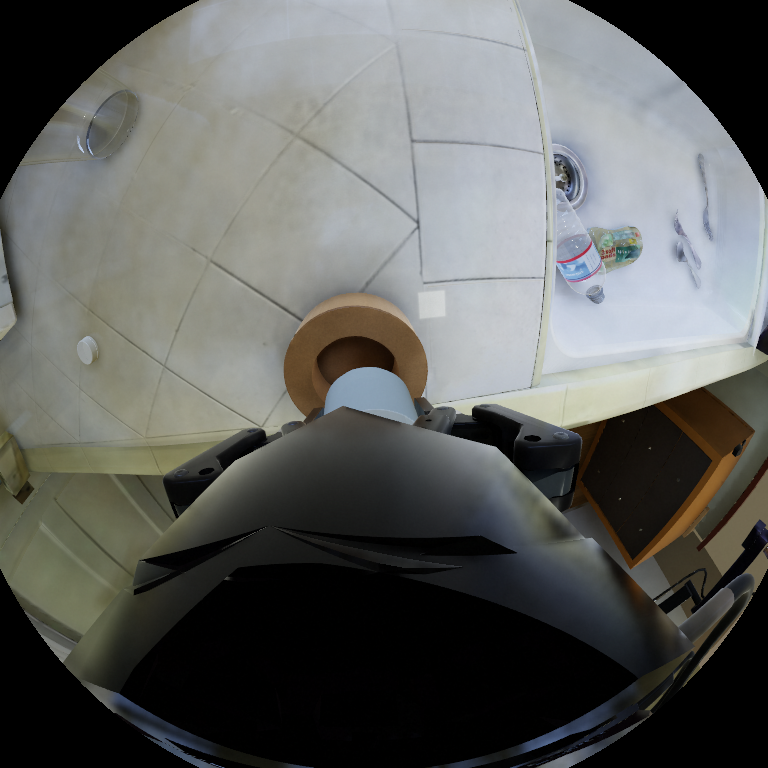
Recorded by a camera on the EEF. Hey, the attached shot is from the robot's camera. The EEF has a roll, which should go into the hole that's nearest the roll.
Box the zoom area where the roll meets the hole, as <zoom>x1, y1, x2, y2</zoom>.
<zoom>280, 300, 460, 480</zoom>
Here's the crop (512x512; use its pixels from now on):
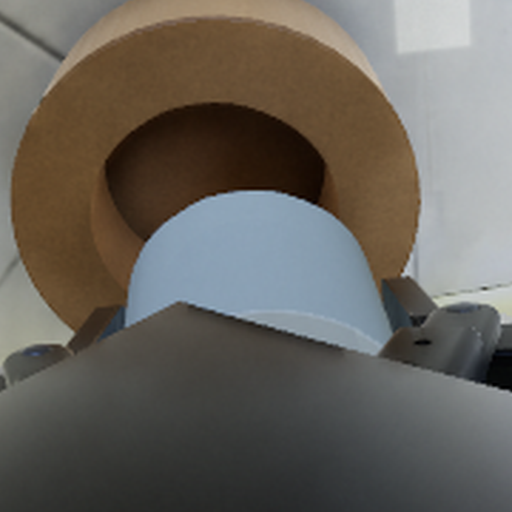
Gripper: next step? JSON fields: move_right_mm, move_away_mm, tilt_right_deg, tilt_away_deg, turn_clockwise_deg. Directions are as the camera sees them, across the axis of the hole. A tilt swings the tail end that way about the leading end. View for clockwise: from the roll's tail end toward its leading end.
{"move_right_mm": -7.7, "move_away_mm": -16.0, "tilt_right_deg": -1, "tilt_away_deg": 1, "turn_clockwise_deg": 0}
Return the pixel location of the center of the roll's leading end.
[251, 300]
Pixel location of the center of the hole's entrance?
[215, 220]
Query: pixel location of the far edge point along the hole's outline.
[220, 323]
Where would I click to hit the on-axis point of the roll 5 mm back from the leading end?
[252, 312]
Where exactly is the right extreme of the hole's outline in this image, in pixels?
[340, 216]
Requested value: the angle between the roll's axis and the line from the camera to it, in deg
33°
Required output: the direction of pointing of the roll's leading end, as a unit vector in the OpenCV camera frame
[-0.11, -0.47, 0.87]
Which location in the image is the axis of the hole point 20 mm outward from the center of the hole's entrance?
[215, 265]
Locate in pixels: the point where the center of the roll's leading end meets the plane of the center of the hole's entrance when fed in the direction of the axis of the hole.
[249, 277]
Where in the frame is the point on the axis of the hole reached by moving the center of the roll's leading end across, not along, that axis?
[215, 241]
